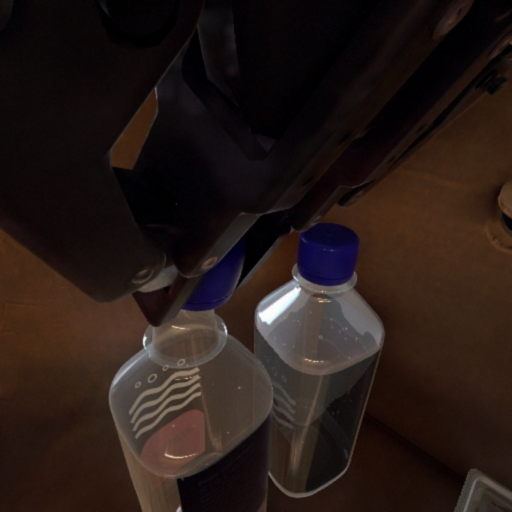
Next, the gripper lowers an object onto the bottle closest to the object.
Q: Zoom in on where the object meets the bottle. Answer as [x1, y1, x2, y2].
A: [100, 240, 280, 420]
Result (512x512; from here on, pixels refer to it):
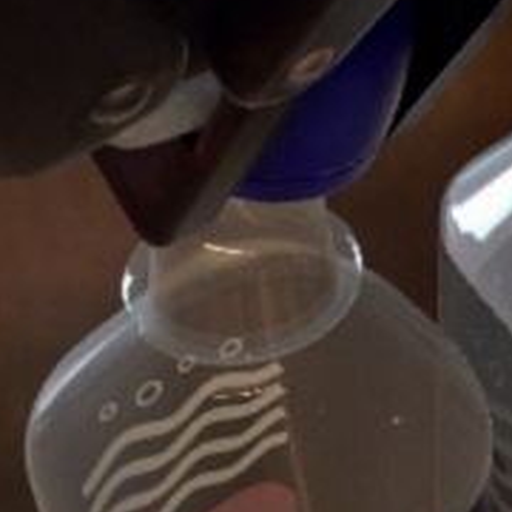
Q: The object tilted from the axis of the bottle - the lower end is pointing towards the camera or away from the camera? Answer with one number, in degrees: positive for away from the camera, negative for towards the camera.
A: 9
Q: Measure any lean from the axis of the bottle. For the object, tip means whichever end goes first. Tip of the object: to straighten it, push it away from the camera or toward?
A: Toward
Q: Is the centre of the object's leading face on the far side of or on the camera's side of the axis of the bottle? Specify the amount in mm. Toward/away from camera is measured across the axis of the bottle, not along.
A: 3.9 mm to the camera's side
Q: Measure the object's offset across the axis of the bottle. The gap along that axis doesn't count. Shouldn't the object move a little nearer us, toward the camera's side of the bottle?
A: No
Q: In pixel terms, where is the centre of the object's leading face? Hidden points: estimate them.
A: [266, 122]
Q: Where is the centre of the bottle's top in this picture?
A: [232, 164]
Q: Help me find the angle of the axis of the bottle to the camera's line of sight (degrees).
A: 54
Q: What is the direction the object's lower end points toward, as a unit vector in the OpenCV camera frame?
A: [-0.23, 0.78, 0.58]
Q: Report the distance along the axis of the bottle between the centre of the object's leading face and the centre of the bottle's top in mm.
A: 8.7 mm
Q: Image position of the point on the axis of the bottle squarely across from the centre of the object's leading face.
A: [225, 109]
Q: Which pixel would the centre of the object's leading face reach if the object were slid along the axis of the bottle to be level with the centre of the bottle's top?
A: [271, 177]
